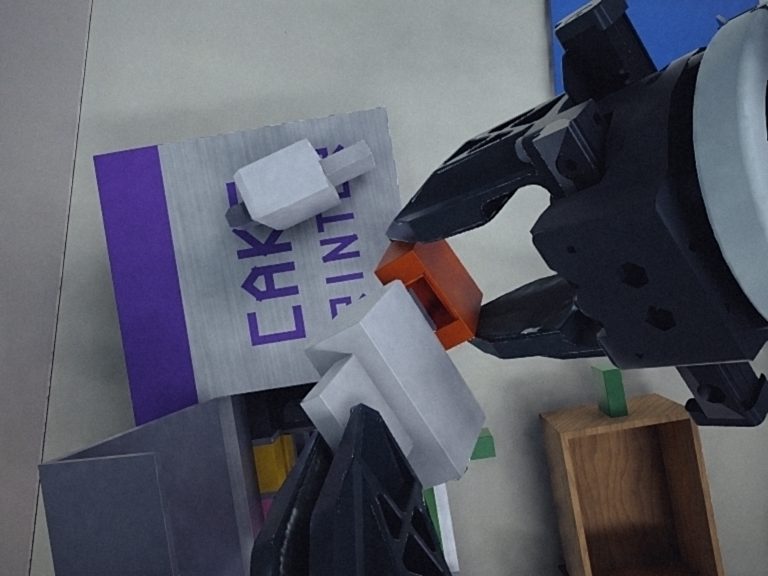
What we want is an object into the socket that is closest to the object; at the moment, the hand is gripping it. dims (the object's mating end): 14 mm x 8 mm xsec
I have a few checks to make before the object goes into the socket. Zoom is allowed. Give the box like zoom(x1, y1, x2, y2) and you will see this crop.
zoom(330, 200, 530, 400)
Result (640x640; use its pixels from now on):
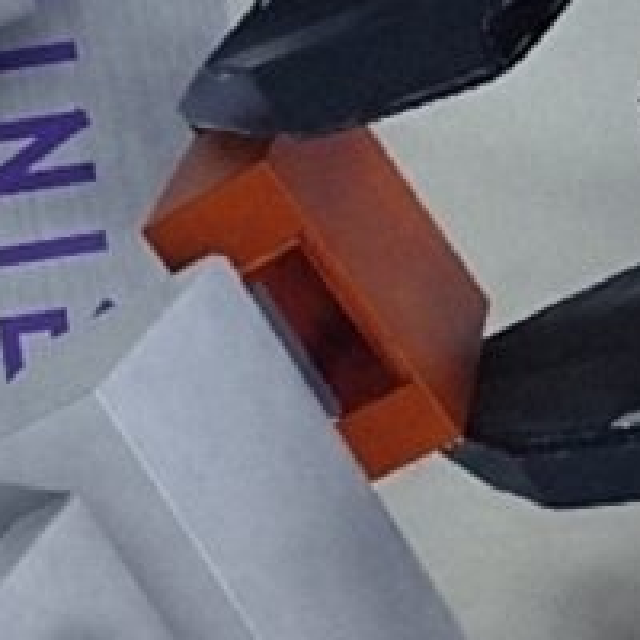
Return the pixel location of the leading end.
[274, 349]
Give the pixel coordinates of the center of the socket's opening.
[302, 334]
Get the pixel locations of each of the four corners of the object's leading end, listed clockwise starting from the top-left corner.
[208, 306], [266, 276], [341, 394], [283, 421]
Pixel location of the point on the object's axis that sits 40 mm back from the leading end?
[104, 577]
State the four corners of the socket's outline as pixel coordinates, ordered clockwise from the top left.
[205, 290], [297, 238], [399, 378], [307, 425]
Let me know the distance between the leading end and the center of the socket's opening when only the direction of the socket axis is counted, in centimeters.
0.39 cm
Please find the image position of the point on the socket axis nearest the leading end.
[294, 355]
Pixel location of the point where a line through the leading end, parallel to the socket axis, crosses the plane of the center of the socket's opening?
[283, 329]
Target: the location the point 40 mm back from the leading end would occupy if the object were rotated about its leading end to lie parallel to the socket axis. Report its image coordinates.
[171, 615]
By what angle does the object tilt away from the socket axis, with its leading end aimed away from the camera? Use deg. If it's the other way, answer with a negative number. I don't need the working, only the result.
1
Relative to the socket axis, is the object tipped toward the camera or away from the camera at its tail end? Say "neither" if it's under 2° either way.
neither
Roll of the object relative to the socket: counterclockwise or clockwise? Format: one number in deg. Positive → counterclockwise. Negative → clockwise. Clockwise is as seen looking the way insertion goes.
-1
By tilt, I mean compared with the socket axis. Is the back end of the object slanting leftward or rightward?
It slants leftward.
